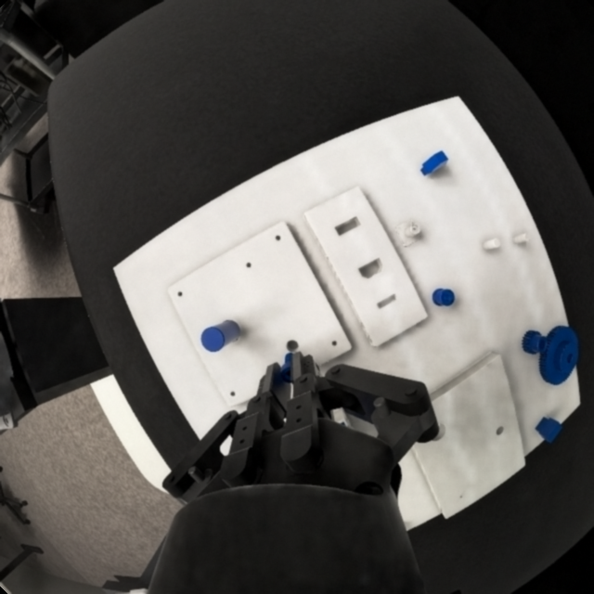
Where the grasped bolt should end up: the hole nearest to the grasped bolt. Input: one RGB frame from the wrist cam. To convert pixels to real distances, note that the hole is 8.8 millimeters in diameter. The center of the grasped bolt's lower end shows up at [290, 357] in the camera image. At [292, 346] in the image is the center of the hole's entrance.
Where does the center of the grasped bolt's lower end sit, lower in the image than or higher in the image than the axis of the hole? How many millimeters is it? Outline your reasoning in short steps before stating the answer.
Leading end at [290, 357], hole at [292, 346]
Gap along the axis ≈ 3.5 mm
Pushed straight in, it lands at [290, 356]
Its miss has a component of 10.1 px toward the bottom of the picture
Scale that way ≈ 1.29 px/mm
Offset = 10.1 / 1.29 = 7.8 mm
=> Lower, 7.8 mm
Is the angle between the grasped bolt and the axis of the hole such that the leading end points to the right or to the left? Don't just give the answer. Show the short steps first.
Leading end at [290, 357]
20 mm back along its center line: [290, 369]
If it were straight, that would be at [288, 363]
The difference has a component of 1.7 px to the right
At about 1.47 px/mm, that's 1.7 / 1.47 = 1.2 mm
Its back end leans asin(1.2 / 20) = 3° that way, so its leading end points to the left
=> Left
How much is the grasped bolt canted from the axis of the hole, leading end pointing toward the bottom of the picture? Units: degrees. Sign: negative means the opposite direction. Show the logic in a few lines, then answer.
Leading end at [290, 357]
20 mm back along its center line: [290, 369]
If it were straight, that would be at [288, 363]
The difference has a component of 5.9 px toward the bottom of the picture
At about 1.41 px/mm, that's 5.9 / 1.41 = 4.2 mm
Its back end leans asin(4.2 / 20) = 12° that way, so its leading end points toward the top of the picture
=> -12
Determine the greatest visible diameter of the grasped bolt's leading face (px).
11 px
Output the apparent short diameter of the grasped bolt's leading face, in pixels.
10 px
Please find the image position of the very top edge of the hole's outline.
[292, 340]
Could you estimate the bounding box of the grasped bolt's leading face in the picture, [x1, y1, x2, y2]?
[285, 352, 295, 362]
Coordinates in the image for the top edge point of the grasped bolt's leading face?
[290, 352]
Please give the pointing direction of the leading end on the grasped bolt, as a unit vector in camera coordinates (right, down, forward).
[-0.02, -0.23, 0.97]
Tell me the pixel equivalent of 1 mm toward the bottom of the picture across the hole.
1.3
